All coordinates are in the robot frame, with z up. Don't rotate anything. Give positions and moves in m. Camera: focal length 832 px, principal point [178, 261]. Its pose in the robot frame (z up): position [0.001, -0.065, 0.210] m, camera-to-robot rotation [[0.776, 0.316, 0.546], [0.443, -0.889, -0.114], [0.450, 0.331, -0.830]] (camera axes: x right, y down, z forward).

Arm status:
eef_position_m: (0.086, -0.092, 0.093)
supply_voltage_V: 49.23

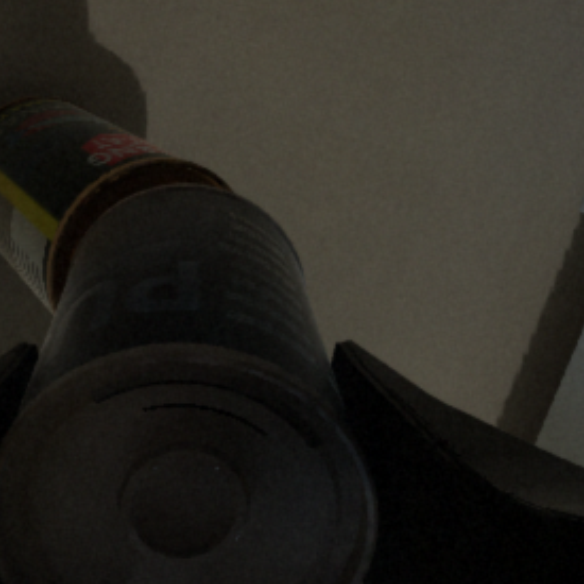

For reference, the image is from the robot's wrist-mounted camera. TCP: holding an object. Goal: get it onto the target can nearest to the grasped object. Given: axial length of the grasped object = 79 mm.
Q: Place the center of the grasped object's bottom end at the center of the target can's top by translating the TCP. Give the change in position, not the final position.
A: (-0.002, 0.002, -0.014)

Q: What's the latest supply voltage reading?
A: 49.23 V
